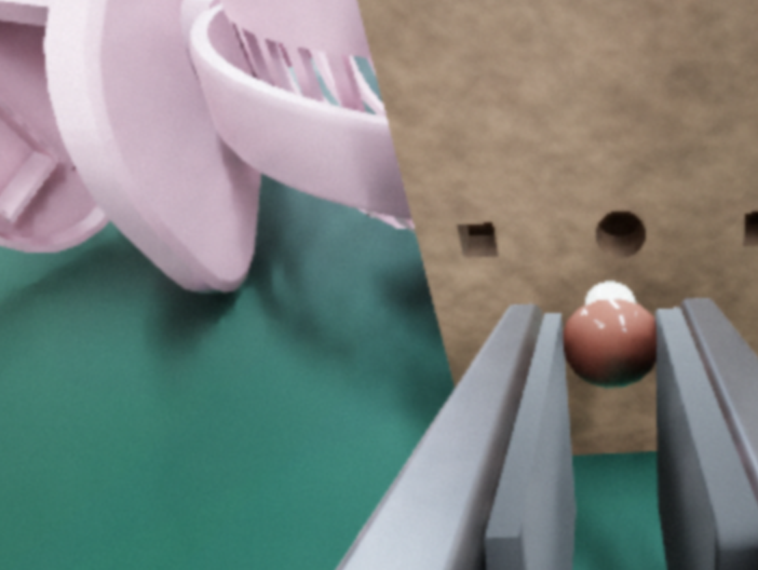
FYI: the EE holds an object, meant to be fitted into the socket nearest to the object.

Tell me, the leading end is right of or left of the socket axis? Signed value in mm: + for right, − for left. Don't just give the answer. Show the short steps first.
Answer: Leading end at (610, 304), socket at (620, 235)
Gap along the axis ≈ 19.6 mm
Pushed straight in, it lands at (607, 236)
Its miss has a component of 13.5 px left
Scale that way ≈ 6.52 px/mm
Offset = 13.5 / 6.52 = 2.1 mm
Final answer: -2.1
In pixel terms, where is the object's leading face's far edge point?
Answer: (611, 326)
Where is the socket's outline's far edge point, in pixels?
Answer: (621, 258)
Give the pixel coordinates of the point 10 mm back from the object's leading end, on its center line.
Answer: (612, 347)
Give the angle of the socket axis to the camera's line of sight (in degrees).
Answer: 26 degrees
